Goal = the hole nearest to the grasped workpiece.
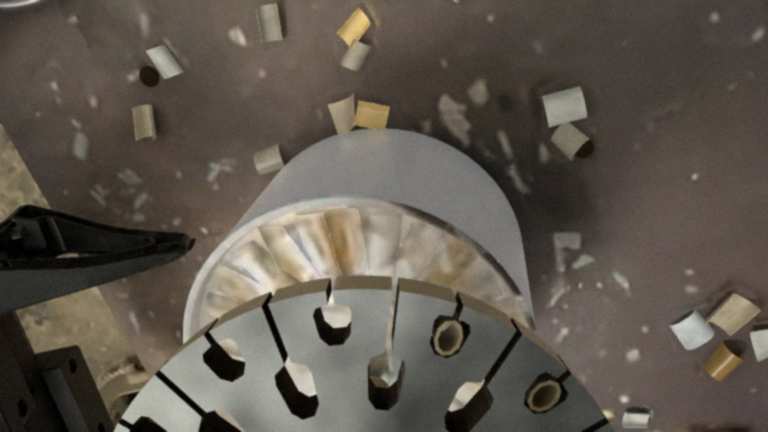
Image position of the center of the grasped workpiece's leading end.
(372, 393)
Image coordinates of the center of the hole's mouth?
(357, 362)
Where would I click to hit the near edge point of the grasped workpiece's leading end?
(376, 376)
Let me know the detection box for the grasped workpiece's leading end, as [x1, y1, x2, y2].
[354, 375, 390, 410]
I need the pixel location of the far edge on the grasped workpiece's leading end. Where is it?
(368, 410)
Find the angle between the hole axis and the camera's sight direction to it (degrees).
37
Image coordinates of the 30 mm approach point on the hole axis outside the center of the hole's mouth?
(342, 415)
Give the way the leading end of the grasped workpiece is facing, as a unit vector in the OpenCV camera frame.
[0.00, -0.15, 0.99]
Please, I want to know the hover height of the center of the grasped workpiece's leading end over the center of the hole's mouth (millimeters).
10
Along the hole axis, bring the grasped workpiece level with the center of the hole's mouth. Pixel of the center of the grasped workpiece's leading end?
(376, 376)
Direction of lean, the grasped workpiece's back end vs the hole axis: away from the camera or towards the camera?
Towards
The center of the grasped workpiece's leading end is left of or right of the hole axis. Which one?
Right
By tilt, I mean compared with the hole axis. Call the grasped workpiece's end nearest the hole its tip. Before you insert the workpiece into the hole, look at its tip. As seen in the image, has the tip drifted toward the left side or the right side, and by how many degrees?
The left side, 4 degrees
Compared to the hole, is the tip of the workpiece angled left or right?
Left.
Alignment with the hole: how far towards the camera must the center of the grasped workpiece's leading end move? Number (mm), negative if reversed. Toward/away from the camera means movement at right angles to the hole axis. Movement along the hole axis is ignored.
4
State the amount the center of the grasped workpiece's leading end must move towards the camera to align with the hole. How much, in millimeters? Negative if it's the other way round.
4
